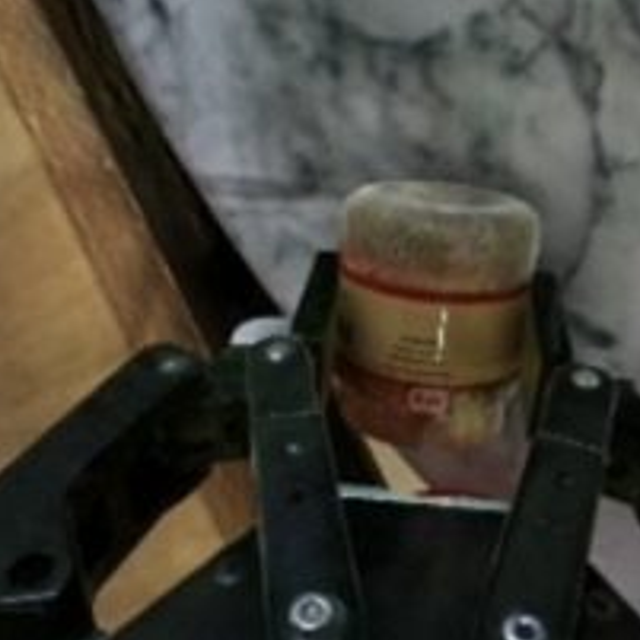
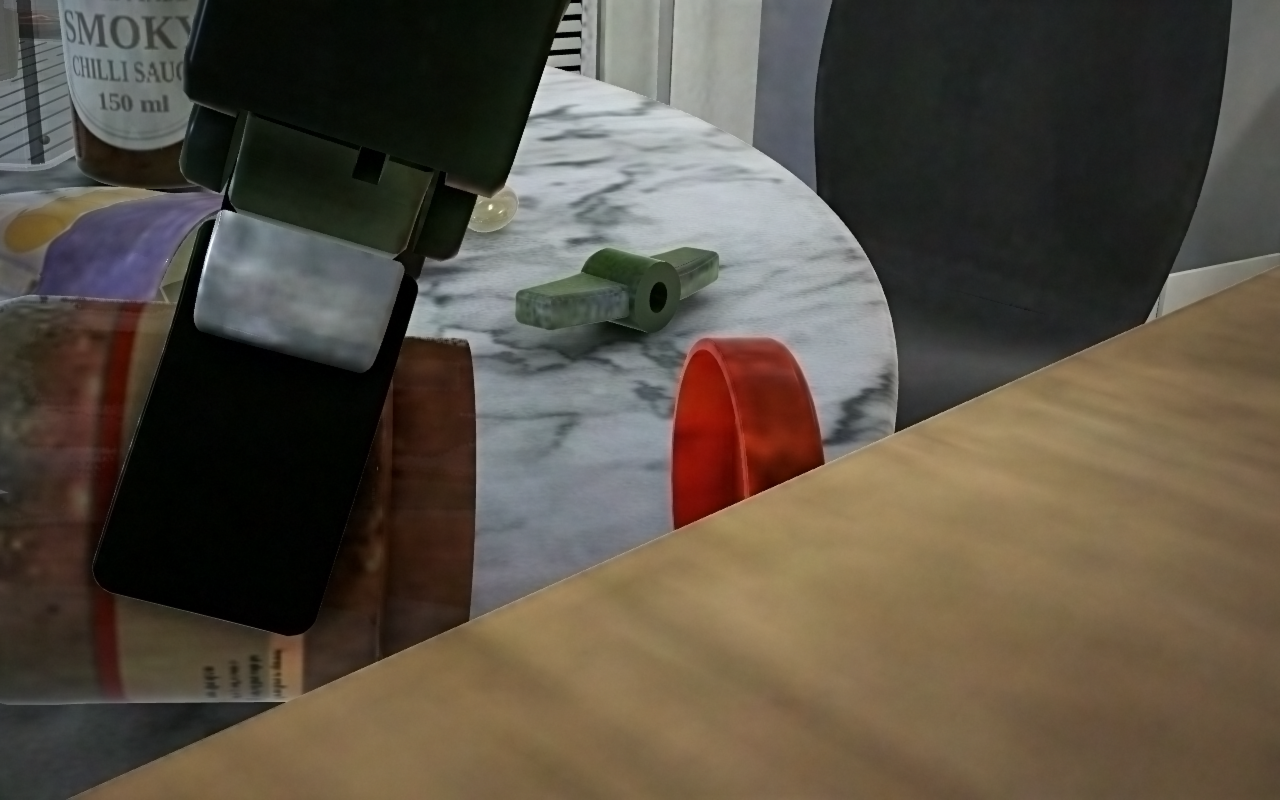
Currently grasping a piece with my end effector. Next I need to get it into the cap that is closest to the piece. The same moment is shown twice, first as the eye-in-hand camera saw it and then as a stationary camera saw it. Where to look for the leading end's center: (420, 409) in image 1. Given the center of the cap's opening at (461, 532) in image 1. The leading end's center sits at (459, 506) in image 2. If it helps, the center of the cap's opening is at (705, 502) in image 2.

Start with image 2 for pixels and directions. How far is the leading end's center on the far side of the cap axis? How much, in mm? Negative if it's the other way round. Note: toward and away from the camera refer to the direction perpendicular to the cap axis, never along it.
-14
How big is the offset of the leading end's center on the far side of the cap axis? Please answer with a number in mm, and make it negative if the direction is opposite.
-14
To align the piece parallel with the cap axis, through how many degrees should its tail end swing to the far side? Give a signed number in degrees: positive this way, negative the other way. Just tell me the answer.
1
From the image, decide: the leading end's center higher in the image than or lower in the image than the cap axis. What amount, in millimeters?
higher, 1 mm
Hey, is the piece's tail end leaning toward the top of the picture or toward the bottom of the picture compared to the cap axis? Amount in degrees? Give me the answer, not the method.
up, 3°
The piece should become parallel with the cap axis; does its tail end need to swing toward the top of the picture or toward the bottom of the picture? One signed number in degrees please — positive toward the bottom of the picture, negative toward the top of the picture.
3
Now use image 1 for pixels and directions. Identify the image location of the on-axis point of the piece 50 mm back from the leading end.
(441, 209)
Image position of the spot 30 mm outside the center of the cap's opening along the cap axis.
(476, 423)
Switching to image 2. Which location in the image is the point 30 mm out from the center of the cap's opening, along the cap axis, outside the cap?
(475, 510)
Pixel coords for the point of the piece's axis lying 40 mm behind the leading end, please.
(99, 500)
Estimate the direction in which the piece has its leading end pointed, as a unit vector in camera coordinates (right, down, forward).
[0.98, 0.03, 0.20]
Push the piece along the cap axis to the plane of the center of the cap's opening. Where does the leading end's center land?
(732, 497)
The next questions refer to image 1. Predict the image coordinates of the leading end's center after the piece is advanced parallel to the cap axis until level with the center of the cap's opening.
(406, 530)
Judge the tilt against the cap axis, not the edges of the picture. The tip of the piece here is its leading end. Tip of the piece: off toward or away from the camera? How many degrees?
Away, 3°
